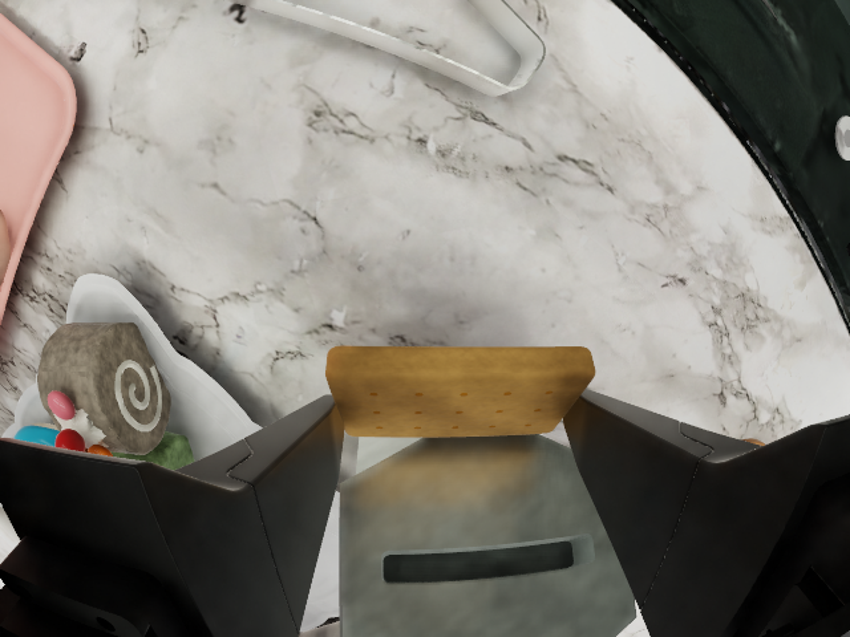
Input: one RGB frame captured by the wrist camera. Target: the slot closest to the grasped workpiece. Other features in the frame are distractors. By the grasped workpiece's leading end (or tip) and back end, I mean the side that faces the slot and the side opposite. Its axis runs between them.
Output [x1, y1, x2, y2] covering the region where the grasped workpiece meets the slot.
[170, 117, 690, 637]
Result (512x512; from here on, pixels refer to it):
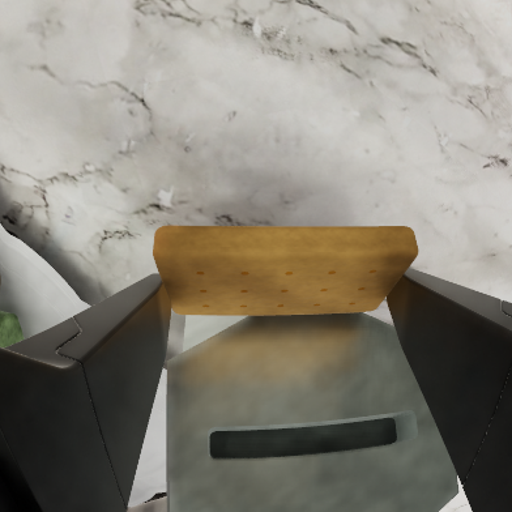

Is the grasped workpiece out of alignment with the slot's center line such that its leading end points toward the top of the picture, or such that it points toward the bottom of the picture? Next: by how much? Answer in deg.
Down, 1 degree

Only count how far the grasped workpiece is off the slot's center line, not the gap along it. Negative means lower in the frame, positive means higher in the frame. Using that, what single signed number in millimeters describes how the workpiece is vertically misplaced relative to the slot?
+37.0 mm

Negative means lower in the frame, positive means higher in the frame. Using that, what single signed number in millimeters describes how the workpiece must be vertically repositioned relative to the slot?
-37.0 mm

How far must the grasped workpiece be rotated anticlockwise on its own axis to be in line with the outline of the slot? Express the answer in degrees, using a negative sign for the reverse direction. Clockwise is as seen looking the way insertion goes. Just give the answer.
1

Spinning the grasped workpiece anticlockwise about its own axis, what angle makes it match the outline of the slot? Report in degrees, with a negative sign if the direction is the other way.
1

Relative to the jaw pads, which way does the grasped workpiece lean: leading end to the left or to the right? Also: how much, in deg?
Left, 3 degrees
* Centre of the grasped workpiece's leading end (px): (276, 304)
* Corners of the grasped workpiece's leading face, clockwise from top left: (175, 292), (370, 289), (374, 313), (174, 316)
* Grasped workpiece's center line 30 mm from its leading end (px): (292, 254)
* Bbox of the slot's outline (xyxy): [207, 409, 419, 459]
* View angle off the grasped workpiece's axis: 23 degrees
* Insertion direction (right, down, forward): [-0.06, 0.57, 0.82]
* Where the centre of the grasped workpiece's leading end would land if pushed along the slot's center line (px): (273, 313)
